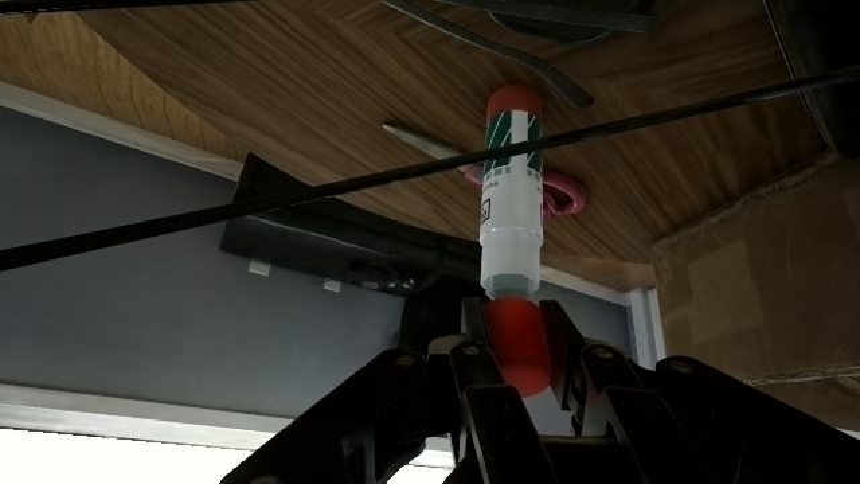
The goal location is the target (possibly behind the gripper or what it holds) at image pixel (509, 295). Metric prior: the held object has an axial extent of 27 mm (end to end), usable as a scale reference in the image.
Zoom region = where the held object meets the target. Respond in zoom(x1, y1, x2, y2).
zoom(420, 240, 600, 420)
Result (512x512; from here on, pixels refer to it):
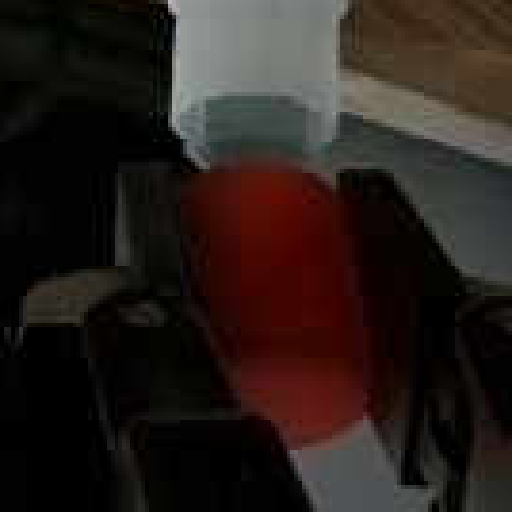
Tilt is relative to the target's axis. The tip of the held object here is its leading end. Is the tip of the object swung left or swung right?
It's swung left.
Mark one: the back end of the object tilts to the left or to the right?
right
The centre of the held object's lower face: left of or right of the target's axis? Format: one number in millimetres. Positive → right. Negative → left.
-0.6
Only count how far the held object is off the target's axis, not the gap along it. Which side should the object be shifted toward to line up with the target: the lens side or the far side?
the far side
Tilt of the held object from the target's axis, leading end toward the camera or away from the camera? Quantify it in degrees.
away, 19°
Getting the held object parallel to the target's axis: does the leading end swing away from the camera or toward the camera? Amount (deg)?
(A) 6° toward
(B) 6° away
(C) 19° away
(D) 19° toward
D
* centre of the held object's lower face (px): x=245, y=224
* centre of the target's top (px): x=252, y=157
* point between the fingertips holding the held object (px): x=247, y=237
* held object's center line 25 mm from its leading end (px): x=269, y=393
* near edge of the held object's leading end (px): x=242, y=160
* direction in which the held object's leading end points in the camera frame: [0.01, -0.68, 0.73]
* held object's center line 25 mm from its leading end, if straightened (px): x=240, y=417
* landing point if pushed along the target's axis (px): x=248, y=151
